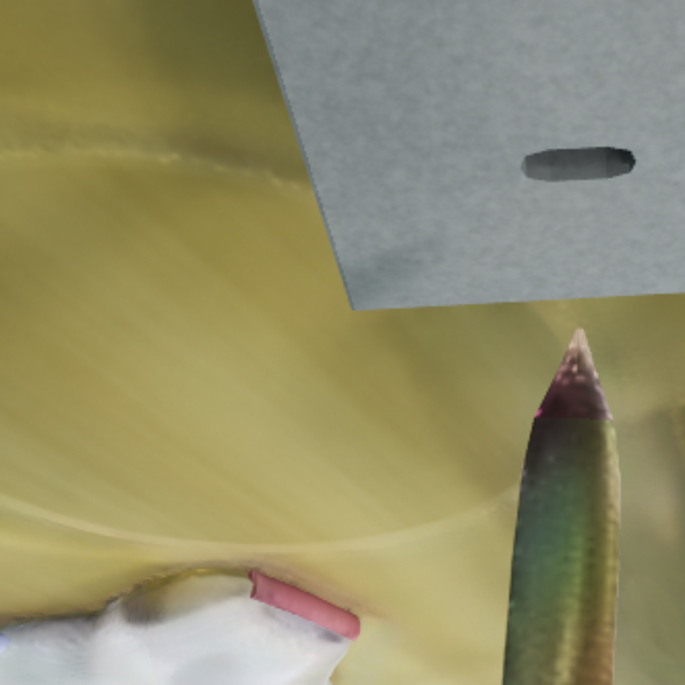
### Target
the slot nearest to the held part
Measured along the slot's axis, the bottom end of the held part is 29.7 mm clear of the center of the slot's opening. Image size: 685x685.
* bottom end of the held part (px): (579, 328)
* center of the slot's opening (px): (578, 164)
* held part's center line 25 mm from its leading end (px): (569, 483)
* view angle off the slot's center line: 49.6°
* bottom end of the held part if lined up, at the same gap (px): (590, 328)
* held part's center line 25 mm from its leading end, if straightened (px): (590, 479)
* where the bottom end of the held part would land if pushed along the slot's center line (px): (568, 164)

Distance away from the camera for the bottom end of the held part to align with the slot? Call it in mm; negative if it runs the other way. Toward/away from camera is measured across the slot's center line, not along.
0

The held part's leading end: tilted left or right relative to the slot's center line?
right

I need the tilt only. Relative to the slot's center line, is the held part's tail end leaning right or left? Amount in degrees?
left, 7.0°

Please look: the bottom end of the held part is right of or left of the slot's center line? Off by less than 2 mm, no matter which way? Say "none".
none

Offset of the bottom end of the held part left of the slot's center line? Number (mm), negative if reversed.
1

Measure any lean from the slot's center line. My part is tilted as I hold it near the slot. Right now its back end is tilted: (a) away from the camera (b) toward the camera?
a
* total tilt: 7.8°
